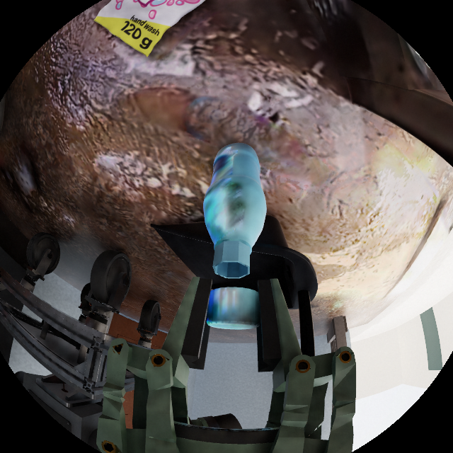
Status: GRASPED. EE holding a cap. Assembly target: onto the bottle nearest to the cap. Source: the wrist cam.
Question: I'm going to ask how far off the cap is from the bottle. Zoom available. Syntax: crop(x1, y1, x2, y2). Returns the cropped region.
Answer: crop(170, 250, 290, 370)
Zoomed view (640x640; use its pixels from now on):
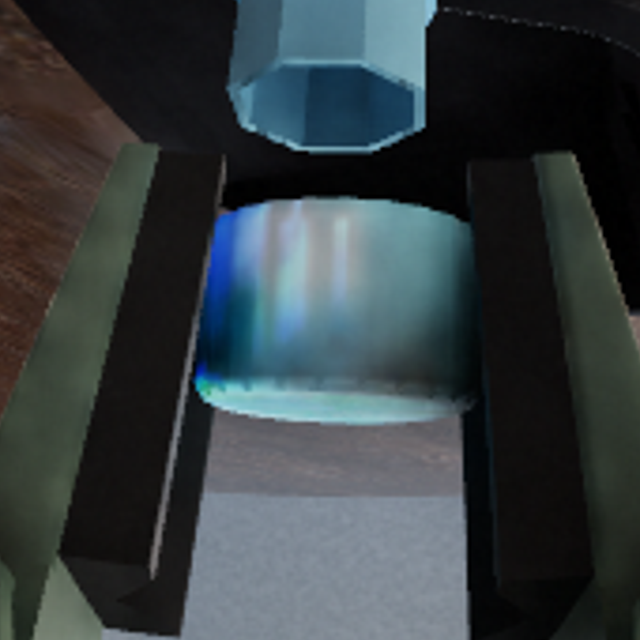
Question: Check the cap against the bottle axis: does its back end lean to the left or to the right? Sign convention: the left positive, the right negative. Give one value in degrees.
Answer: -1
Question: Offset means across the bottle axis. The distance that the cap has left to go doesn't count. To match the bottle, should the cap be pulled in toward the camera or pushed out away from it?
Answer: Pushed out
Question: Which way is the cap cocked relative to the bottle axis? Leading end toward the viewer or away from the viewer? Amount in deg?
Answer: Toward, 4 degrees
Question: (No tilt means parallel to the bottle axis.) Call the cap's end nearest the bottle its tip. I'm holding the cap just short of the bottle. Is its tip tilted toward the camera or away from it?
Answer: Toward the camera.
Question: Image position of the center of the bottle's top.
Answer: [328, 109]
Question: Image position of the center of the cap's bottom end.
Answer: [343, 242]
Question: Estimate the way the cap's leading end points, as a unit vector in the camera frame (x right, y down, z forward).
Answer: [0.05, -0.77, 0.63]
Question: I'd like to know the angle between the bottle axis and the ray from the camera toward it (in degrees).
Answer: 61 degrees
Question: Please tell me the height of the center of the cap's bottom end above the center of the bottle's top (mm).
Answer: 19.5 mm
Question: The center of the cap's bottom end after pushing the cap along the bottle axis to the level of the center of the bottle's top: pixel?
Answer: [351, 97]
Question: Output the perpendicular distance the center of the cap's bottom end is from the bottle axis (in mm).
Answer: 4.4 mm
